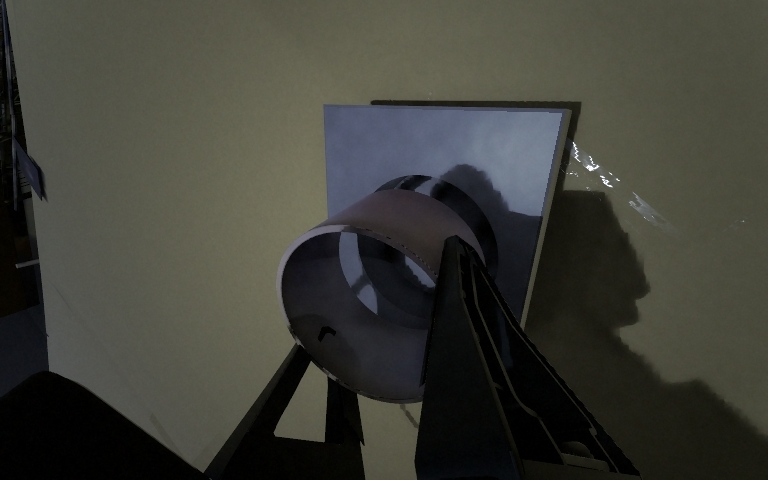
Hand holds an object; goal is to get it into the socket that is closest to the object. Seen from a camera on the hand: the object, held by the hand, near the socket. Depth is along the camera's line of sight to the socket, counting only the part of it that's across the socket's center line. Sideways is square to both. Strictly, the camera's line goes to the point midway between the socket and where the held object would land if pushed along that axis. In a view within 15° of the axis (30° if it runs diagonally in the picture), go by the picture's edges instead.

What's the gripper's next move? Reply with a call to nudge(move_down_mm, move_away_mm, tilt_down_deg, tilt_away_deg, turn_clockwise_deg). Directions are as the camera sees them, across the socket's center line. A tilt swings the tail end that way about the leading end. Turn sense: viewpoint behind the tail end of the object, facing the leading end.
nudge(-1.0, -4.1, -7, 2, 0)
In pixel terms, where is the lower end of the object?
(403, 267)
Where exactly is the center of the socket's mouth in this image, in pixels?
(419, 251)
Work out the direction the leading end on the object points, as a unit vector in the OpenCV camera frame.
[0.41, -0.39, 0.83]
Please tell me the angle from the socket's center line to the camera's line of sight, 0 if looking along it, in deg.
33
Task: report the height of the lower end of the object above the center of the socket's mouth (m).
0.0144
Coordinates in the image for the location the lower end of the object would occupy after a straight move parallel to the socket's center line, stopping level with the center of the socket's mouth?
(415, 257)
